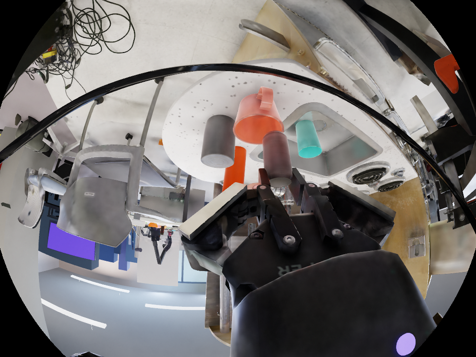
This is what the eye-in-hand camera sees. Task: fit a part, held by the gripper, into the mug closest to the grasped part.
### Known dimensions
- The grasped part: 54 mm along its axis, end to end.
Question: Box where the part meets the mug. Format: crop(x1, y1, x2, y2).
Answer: crop(210, 80, 350, 220)
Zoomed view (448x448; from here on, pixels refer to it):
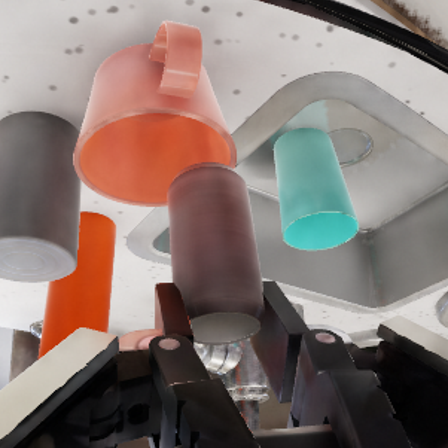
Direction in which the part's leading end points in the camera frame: [0.03, -0.90, 0.44]
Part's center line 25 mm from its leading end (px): [213, 245]
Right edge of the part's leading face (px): [242, 183]
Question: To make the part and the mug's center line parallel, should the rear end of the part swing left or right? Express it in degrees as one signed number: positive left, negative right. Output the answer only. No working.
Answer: 1
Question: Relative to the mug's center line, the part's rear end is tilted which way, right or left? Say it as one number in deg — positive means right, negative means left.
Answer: 1
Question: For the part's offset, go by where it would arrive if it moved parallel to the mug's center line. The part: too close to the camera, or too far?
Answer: Too close
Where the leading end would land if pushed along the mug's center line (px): [203, 159]
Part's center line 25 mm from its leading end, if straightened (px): [211, 249]
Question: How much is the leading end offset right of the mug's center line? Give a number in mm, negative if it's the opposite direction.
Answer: 17
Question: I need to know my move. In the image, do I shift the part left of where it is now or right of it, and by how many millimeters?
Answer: Left of it, 17 mm
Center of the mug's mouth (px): [155, 164]
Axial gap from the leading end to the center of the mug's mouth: 11 mm
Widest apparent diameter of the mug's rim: 151 px
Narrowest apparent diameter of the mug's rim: 90 px
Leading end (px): [206, 184]
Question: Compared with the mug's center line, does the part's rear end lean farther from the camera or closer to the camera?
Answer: Closer
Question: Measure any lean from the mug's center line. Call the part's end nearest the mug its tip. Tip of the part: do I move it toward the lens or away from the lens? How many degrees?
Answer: Toward the lens, 5°
